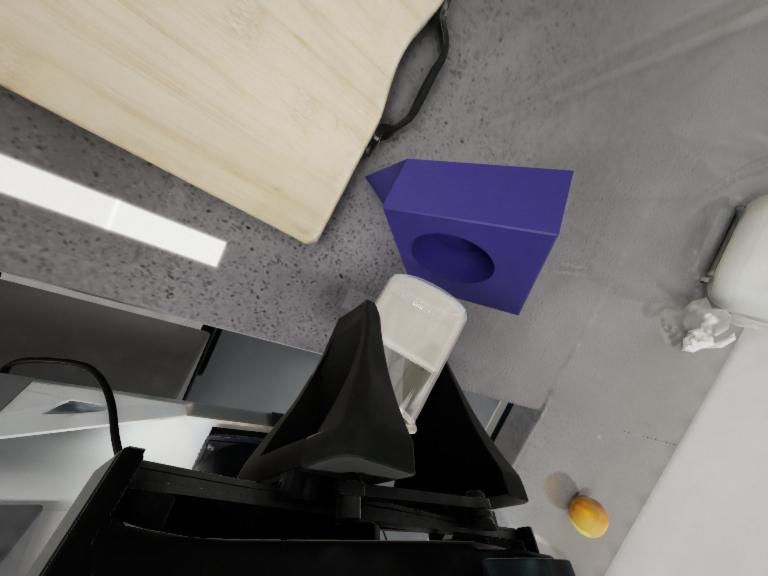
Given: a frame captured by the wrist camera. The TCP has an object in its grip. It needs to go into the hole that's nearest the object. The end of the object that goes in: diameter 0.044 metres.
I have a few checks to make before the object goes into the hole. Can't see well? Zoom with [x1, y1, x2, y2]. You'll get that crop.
[350, 170, 570, 390]
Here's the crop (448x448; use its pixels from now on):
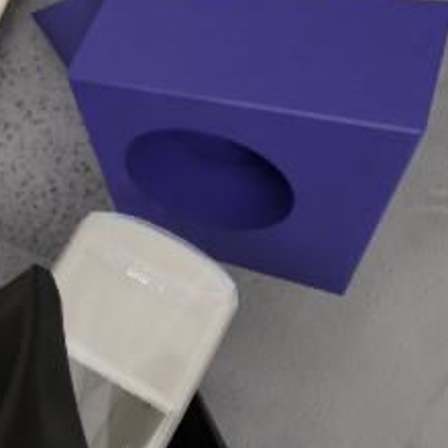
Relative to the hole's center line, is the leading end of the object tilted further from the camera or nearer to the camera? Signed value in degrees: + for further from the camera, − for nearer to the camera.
-7
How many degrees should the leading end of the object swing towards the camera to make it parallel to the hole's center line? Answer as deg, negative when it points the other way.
-7
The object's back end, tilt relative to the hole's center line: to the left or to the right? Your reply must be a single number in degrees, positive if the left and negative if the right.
7
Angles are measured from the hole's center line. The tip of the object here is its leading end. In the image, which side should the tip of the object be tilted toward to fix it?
Left
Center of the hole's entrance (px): [204, 184]
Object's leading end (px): [164, 251]
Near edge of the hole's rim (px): [223, 137]
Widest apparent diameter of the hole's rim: 177 px
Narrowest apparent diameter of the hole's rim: 89 px
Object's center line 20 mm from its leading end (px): [125, 320]
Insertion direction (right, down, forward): [0.40, -0.86, 0.33]
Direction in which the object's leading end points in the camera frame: [0.50, -0.84, 0.19]
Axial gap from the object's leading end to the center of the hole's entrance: 21.3 mm
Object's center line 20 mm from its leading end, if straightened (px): [135, 323]
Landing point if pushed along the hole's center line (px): [191, 181]
